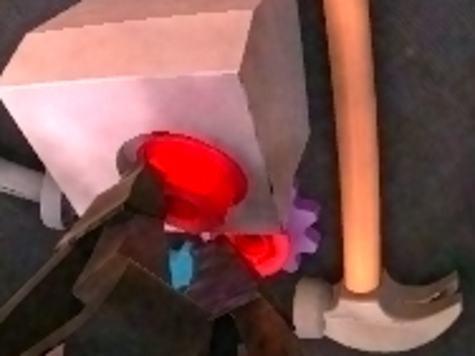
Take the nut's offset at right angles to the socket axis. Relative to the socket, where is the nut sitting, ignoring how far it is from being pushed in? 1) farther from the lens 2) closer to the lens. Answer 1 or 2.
2
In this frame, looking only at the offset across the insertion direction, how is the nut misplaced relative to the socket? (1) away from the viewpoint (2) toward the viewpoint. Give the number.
2
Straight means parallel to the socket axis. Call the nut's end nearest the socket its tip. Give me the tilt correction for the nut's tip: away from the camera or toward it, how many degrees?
Away from the camera, 5°
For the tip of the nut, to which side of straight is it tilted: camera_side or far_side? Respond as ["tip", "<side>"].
["tip", "camera_side"]
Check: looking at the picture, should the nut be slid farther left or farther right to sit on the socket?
Farther left
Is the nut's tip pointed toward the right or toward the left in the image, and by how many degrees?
Toward the right, 4°
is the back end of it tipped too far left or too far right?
left
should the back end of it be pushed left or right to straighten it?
right
